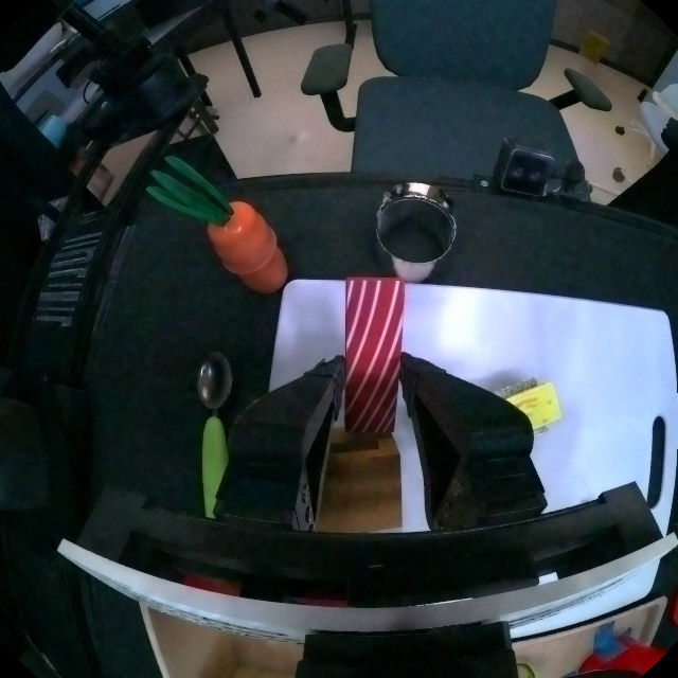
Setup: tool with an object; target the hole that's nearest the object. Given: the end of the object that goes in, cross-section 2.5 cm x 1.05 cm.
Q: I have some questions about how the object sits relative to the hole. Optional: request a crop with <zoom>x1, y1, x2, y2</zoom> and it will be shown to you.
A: <zoom>250, 250, 480, 480</zoom>
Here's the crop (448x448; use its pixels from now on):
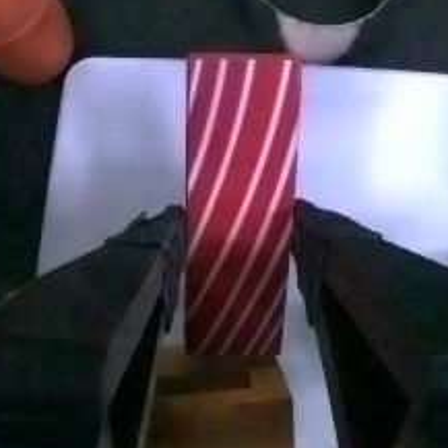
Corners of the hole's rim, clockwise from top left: [147, 377], [246, 368], [251, 387], [145, 397]
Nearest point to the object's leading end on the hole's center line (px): [195, 361]
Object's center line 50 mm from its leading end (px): [240, 166]
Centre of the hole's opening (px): [197, 382]
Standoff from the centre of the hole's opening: 6.2 mm
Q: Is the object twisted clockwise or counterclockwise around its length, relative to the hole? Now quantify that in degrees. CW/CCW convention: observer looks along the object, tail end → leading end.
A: Counterclockwise, 2 deg
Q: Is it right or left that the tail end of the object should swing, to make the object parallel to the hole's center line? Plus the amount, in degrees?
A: Left, 6 deg
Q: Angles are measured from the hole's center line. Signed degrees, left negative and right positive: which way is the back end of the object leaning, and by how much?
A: +6°
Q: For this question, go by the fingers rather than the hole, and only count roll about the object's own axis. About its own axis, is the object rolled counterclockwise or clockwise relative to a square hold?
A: Counterclockwise
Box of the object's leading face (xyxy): [183, 333, 281, 359]
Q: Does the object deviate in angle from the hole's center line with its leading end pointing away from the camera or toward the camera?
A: Away
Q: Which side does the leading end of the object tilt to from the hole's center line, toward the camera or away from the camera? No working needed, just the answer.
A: Away
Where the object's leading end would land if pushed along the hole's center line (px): [233, 367]
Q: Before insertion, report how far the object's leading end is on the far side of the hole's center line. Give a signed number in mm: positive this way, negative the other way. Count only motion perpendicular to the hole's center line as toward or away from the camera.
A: +7.6
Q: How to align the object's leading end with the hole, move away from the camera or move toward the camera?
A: Toward
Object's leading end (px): [231, 346]
